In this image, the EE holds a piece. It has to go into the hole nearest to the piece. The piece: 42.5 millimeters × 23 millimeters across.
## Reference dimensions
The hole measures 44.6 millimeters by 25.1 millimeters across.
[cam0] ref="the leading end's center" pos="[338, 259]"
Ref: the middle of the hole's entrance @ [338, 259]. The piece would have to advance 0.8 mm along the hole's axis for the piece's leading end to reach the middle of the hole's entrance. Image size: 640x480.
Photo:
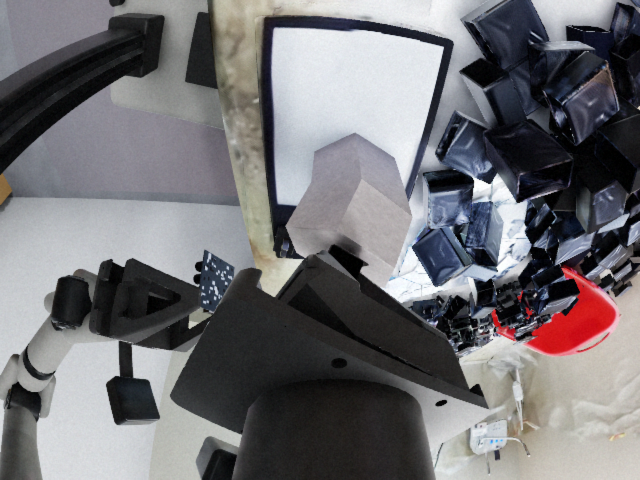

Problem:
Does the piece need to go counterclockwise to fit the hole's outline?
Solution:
No
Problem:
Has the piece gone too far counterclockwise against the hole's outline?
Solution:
Yes
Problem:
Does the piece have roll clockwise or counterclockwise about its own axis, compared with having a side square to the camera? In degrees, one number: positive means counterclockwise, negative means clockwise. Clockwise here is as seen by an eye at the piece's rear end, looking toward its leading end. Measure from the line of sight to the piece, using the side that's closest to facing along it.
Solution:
-11
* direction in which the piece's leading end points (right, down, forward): [0.43, -0.82, 0.37]
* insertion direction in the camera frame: [0.42, -0.83, 0.36]
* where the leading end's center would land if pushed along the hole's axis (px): [338, 258]
